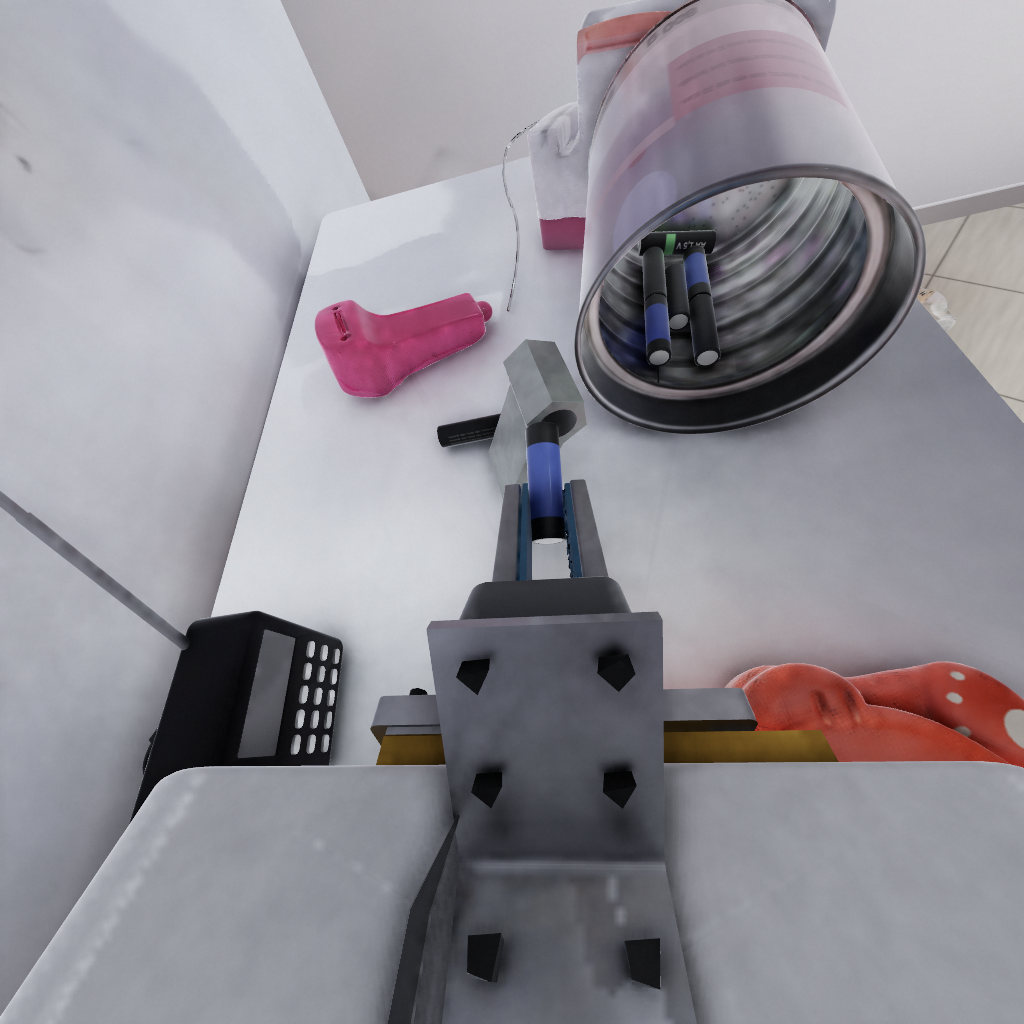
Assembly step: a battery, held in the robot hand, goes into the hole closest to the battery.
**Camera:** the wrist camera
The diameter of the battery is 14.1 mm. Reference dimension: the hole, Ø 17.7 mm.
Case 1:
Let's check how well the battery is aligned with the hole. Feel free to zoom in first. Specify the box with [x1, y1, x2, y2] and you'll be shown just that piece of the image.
[470, 390, 640, 560]
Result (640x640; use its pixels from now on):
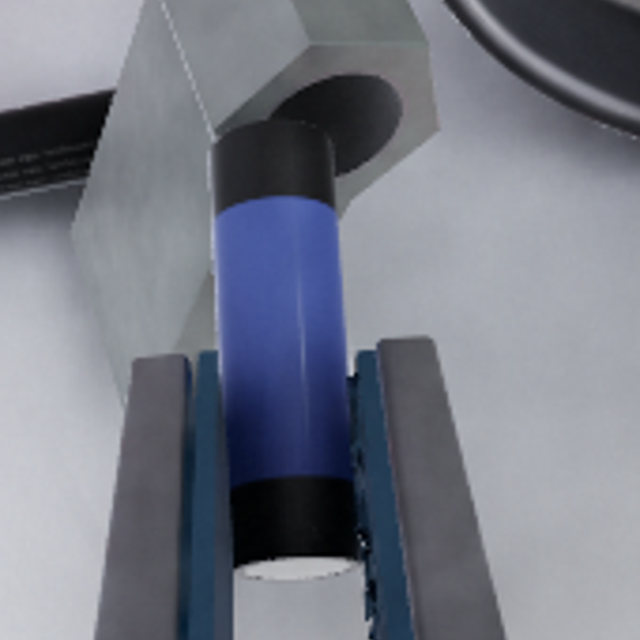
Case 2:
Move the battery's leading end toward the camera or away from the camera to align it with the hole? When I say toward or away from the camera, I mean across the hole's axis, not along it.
Away
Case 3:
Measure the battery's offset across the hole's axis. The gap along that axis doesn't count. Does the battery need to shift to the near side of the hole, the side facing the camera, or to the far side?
far
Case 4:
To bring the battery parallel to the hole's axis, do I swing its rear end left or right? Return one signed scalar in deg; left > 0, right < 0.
-17
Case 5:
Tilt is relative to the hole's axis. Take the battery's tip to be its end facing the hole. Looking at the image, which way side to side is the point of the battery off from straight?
Right
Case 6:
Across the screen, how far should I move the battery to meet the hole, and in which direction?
6.7 mm to the right
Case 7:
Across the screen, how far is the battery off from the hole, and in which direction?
6.7 mm to the left
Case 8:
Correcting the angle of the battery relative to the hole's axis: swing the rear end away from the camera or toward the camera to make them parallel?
Toward
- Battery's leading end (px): (269, 135)
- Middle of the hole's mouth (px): (329, 130)
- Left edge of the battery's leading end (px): (211, 145)
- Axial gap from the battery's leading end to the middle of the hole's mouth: 1.5 mm
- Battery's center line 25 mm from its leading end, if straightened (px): (337, 307)
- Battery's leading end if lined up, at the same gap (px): (333, 139)
